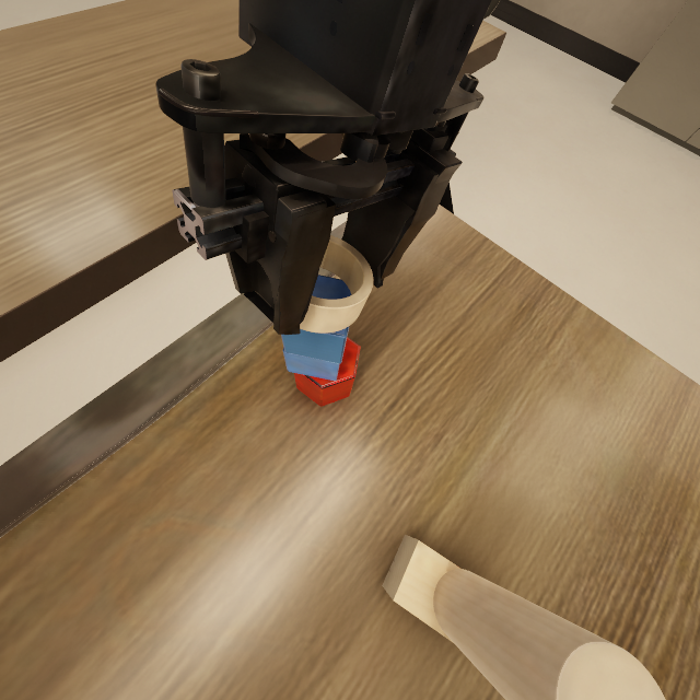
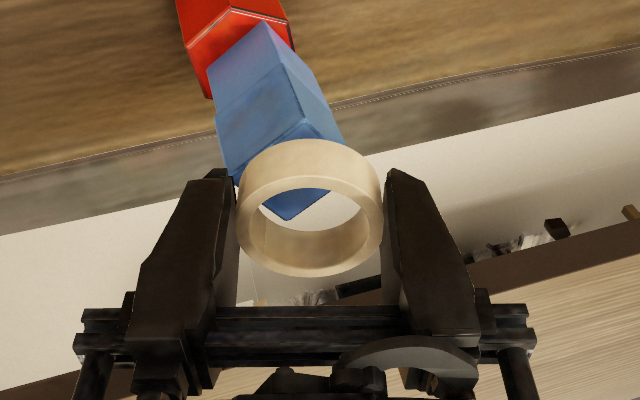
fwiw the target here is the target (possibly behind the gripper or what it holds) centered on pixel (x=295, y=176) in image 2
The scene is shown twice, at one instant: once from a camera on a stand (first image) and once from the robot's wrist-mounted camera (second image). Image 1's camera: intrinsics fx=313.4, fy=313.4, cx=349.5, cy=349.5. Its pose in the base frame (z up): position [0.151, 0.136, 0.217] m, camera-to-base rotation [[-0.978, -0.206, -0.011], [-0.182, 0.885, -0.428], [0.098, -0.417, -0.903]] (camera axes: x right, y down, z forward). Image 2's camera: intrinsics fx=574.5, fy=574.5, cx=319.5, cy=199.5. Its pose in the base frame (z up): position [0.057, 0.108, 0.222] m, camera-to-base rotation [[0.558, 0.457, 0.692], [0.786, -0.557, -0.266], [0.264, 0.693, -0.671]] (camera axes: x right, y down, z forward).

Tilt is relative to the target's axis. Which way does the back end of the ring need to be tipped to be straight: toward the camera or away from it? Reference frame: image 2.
The back end needs to be tipped away from the camera.

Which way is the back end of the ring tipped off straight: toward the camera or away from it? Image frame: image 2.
The back end is tipped toward the camera.

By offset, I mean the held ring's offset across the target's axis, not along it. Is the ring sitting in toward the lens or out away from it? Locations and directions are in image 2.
out

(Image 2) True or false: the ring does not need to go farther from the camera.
True

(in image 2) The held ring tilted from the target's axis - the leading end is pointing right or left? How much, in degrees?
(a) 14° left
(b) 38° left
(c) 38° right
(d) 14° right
d

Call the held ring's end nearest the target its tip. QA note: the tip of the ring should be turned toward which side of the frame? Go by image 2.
Left
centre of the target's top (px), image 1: [319, 301]
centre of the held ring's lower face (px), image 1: [314, 293]
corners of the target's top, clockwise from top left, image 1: [294, 268], [358, 281], [346, 337], [276, 323]
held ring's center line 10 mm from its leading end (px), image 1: [320, 276]
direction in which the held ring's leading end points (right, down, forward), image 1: [-0.29, 0.54, 0.79]
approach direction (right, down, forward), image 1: [-0.10, 0.42, 0.90]
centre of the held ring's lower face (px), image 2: [309, 192]
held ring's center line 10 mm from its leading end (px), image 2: [309, 217]
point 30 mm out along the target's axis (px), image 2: [322, 252]
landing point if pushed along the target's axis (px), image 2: [303, 175]
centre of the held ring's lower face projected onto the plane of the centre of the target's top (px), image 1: [314, 303]

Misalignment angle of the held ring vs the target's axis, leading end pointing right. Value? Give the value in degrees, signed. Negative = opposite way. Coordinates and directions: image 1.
-12

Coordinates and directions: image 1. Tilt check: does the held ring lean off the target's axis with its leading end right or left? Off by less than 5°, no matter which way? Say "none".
left
